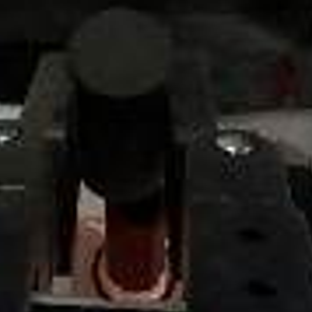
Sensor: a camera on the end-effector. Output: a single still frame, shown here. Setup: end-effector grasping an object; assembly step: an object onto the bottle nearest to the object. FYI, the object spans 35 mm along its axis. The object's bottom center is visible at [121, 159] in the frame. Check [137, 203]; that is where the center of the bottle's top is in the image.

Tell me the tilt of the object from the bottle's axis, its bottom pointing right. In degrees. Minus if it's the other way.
0
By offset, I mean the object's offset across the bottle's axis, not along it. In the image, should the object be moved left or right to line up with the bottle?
Right
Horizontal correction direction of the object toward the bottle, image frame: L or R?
R
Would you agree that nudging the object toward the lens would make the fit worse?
No
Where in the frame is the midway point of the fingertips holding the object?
[122, 106]
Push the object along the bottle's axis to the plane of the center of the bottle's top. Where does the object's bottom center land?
[121, 192]
